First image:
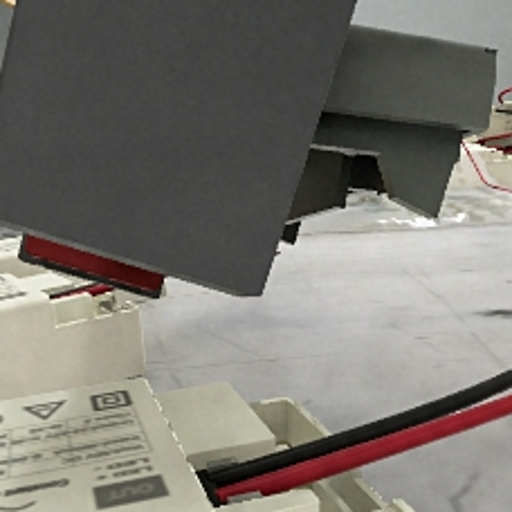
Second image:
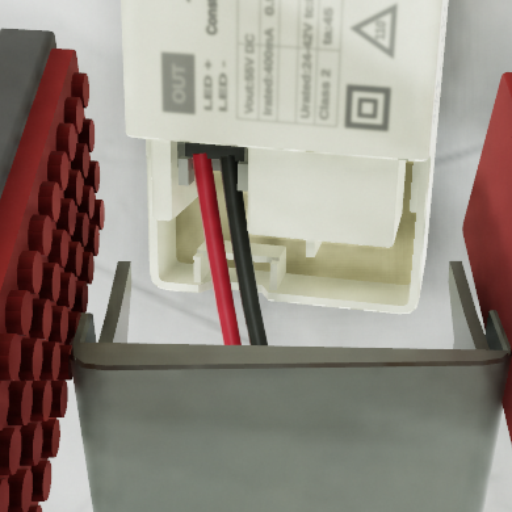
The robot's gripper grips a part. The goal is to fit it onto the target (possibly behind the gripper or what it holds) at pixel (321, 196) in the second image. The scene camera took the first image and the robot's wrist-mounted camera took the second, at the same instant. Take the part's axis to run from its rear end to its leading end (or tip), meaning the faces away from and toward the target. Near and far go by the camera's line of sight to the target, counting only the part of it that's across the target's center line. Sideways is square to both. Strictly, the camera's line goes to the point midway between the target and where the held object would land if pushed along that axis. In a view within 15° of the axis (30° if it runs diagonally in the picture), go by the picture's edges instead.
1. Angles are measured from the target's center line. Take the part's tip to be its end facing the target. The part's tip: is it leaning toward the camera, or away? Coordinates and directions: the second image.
toward

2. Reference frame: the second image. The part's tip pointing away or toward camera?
toward

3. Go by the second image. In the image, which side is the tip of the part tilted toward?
Left

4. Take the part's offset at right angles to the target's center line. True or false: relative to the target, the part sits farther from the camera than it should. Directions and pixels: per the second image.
True

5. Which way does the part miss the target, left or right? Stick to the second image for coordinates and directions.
right
